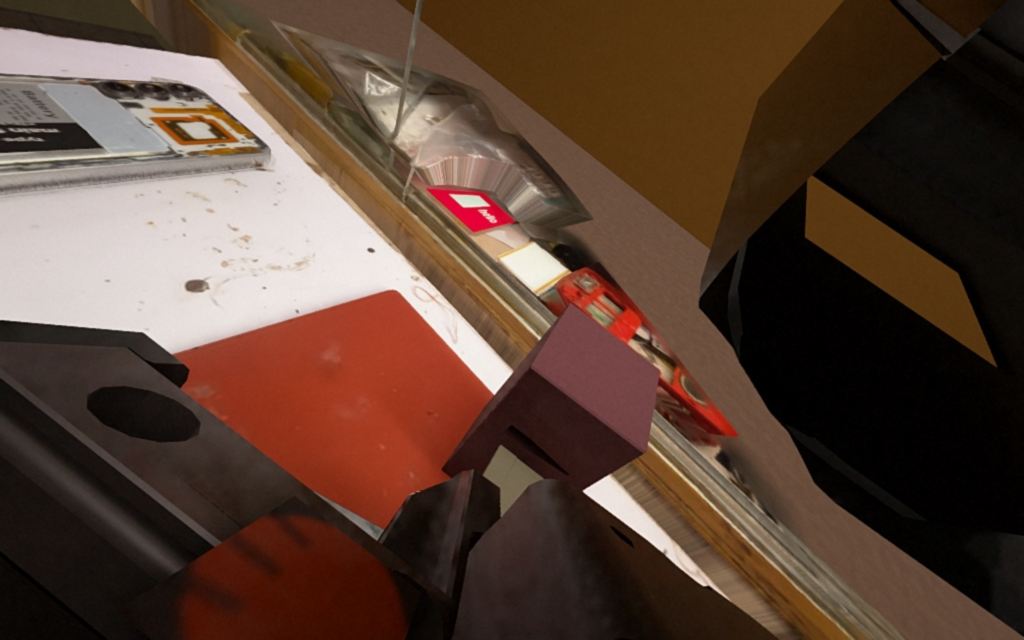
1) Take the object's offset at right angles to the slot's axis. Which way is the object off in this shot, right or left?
It's off to the left.
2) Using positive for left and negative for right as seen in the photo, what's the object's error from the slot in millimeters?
+2.1 mm
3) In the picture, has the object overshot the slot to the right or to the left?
It has overshot to the left.
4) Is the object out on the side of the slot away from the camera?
Yes
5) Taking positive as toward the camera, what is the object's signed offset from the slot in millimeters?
-6.8 mm
